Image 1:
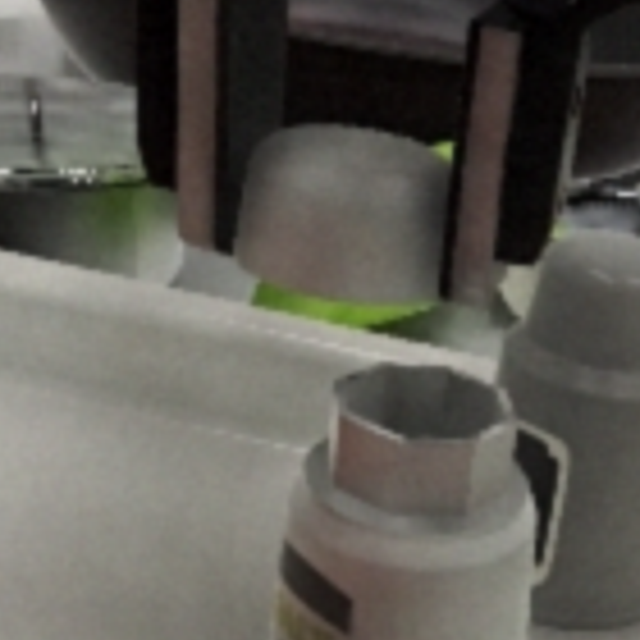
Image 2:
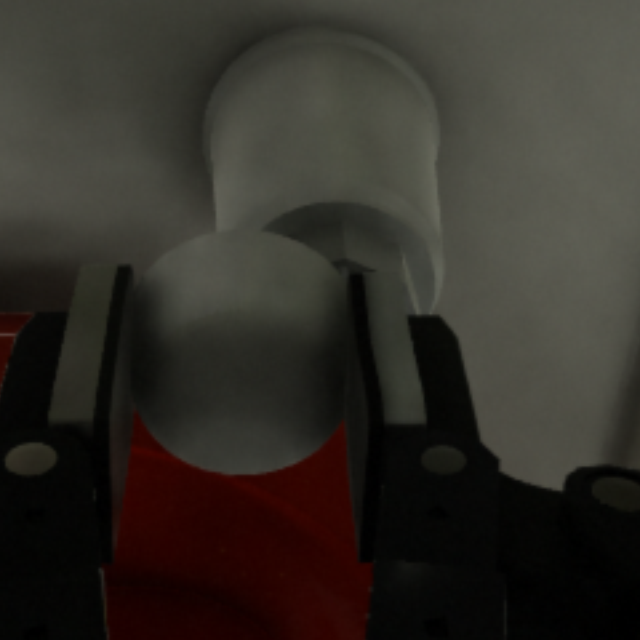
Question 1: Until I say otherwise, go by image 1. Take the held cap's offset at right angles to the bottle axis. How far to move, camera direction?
12.6 mm toward the camera.
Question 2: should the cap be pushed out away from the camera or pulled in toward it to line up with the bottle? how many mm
pulled in toward the camera, 12.6 mm
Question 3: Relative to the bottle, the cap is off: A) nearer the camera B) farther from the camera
B
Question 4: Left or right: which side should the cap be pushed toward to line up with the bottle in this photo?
right
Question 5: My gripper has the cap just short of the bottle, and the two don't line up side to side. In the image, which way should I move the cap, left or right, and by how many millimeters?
Right, 11.8 mm
